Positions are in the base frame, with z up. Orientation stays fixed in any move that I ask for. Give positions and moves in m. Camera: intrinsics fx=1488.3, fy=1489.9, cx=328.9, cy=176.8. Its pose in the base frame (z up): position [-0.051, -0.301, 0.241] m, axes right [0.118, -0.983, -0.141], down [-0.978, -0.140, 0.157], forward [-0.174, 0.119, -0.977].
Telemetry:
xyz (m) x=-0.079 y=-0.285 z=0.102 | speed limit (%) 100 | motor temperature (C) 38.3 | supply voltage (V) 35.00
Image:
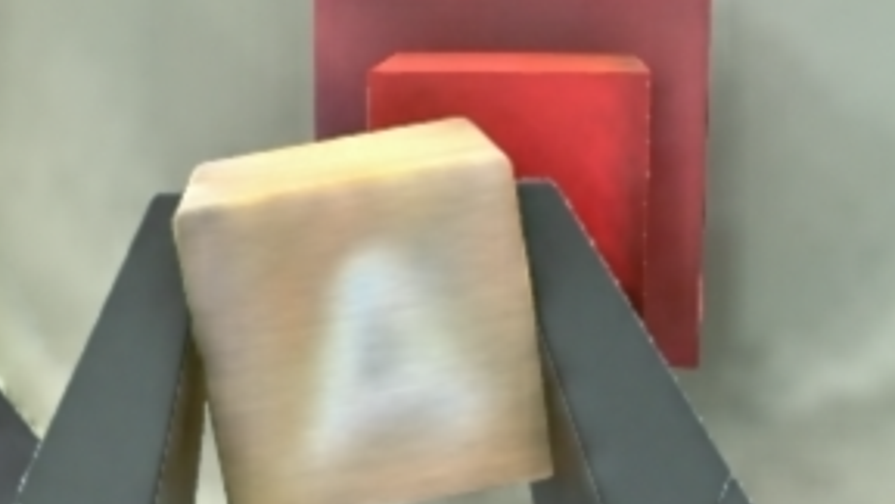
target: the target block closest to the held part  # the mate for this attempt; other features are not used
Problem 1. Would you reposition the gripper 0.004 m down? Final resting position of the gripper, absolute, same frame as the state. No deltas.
x=-0.079 y=-0.285 z=0.098
